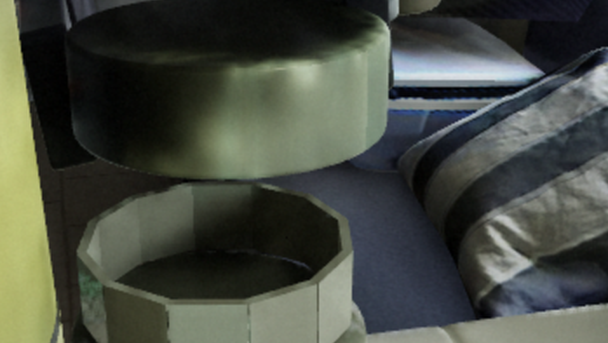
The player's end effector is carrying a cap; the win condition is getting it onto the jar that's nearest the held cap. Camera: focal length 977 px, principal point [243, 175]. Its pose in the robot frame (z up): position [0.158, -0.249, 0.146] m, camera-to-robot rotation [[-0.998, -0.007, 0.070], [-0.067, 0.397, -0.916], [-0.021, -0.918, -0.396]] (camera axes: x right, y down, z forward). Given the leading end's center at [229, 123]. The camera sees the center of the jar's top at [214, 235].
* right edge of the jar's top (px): [352, 230]
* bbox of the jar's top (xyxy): [78, 181, 353, 305]
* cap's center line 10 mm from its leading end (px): [227, 55]
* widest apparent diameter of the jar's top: 275 px
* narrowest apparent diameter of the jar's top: 125 px
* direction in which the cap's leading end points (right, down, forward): [0.02, 0.93, 0.38]
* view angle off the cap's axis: 71 deg
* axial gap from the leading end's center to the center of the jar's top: 13 mm
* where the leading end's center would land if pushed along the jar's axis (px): [232, 208]
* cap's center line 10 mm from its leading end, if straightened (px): [227, 56]
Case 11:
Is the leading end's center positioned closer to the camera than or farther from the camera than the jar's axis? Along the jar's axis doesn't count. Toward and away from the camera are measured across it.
farther
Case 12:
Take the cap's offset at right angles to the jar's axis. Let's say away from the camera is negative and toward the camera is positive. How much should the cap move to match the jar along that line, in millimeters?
+9 mm
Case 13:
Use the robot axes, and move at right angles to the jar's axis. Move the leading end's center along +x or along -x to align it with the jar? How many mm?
+x, 2 mm
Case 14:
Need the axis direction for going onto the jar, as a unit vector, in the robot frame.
[0.00, 0.00, -1.00]
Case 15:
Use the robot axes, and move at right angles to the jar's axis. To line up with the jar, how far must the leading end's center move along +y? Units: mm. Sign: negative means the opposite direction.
9
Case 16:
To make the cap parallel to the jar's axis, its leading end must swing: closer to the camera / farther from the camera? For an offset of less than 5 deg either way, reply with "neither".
neither
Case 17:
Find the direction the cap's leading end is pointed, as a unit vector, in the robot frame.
[0.00, 0.02, -1.00]
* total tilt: 1 deg
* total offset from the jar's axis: 9 mm
